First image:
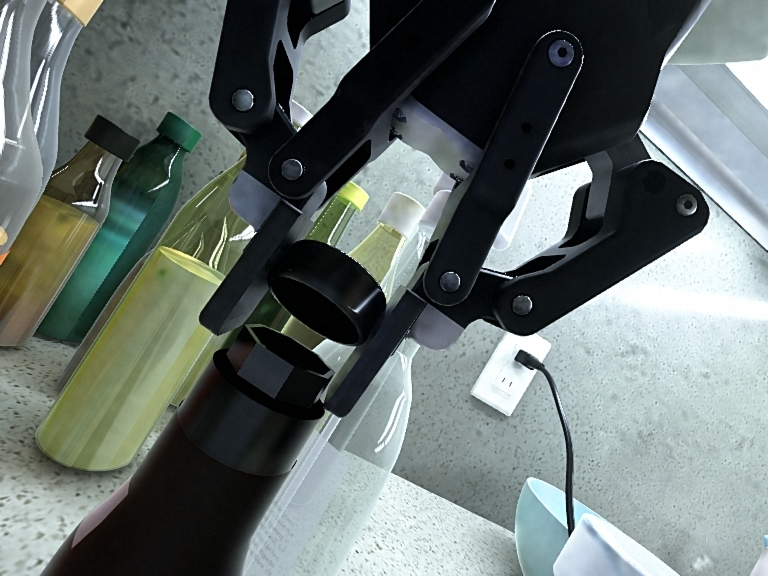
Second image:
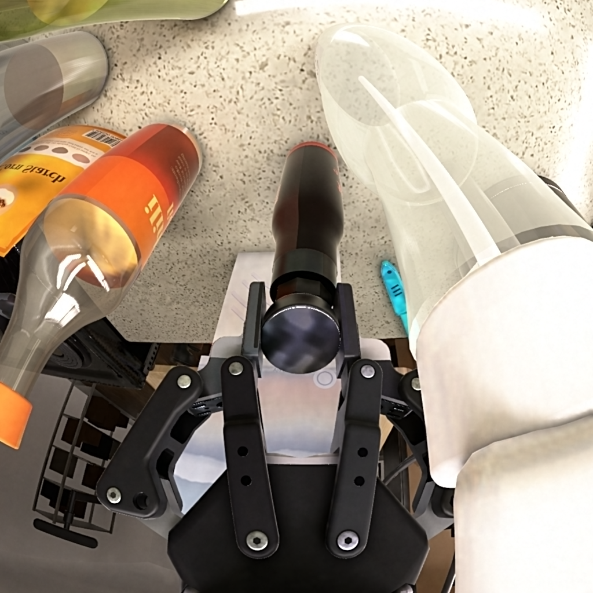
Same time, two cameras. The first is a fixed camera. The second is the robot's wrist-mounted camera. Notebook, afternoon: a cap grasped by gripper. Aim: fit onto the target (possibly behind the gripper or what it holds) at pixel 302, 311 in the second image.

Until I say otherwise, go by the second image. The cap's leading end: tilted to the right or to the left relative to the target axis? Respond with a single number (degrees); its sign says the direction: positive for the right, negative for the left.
-3
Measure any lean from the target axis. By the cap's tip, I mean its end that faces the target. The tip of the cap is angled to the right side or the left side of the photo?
It is angled to the left side.
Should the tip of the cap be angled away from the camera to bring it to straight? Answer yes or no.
no
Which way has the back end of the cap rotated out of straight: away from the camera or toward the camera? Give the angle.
Toward the camera, 26°
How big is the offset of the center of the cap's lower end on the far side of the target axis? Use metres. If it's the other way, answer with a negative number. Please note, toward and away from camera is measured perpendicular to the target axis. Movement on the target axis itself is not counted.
-0.0028
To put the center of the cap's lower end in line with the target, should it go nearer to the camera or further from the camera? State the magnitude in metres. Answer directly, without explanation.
further, 0.0028 m
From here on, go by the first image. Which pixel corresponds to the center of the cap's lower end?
(314,312)
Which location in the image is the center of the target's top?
(292,349)
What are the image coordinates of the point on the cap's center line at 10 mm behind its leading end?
(334,285)
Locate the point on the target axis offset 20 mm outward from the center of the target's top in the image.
(332,285)
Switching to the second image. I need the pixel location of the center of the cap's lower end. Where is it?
(300,327)
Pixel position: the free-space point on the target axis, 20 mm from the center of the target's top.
(299,348)
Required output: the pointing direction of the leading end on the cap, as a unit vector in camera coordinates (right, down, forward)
[-0.01, -0.38, 0.92]
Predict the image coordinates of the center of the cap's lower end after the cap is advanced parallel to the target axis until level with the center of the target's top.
(301,307)
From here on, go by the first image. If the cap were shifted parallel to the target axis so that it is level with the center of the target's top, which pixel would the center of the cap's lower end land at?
(292,347)
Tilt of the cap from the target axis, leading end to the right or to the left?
left
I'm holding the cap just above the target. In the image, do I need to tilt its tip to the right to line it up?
Yes
